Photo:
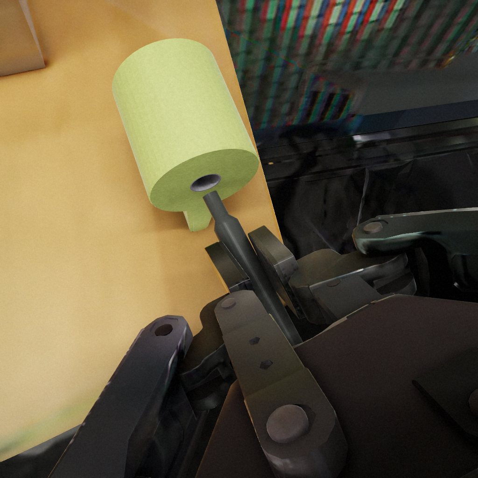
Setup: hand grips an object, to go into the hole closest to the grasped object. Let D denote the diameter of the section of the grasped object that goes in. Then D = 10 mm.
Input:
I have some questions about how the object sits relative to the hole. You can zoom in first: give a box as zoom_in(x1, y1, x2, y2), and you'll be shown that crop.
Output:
zoom_in(170, 150, 290, 270)
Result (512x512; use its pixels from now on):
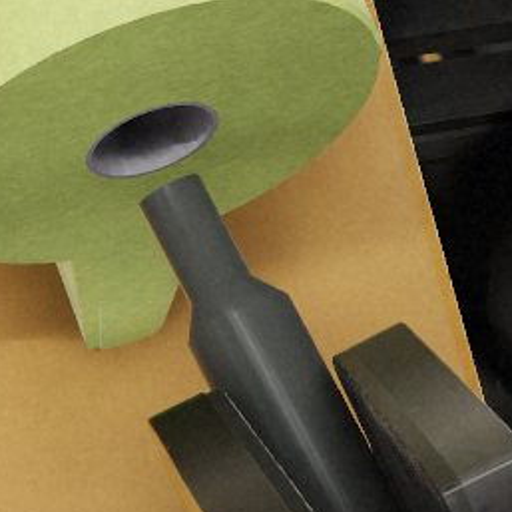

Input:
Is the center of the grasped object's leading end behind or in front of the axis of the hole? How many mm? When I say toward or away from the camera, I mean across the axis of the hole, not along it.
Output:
in front, 0.6 mm

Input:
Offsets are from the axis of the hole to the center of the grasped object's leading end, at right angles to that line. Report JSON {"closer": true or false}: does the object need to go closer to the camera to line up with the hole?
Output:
{"closer": false}

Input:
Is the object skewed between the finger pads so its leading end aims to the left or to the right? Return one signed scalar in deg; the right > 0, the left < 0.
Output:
0

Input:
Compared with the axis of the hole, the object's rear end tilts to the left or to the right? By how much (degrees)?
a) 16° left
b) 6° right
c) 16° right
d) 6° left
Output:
b

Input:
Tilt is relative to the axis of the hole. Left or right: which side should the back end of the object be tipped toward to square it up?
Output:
Left

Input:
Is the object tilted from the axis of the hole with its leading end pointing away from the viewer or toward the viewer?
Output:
toward

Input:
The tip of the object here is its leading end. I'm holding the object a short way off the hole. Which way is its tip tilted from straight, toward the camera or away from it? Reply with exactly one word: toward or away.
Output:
toward

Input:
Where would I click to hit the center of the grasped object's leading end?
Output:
(169, 191)

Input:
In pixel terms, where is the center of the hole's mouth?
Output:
(152, 141)

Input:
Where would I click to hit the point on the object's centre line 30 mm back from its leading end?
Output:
(329, 495)

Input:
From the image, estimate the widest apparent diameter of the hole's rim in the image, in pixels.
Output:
130 px

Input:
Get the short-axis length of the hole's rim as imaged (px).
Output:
56 px

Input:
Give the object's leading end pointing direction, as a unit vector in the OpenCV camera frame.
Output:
[-0.46, -0.88, 0.10]

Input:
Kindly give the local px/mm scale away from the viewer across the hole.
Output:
4.9

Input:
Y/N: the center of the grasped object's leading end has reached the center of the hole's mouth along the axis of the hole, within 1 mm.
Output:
no

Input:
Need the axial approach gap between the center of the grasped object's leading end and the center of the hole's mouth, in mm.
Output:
5.3 mm

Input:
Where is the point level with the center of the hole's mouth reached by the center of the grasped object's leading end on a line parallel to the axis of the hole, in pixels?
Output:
(148, 139)

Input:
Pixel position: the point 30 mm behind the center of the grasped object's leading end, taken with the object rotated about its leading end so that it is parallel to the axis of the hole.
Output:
(290, 501)
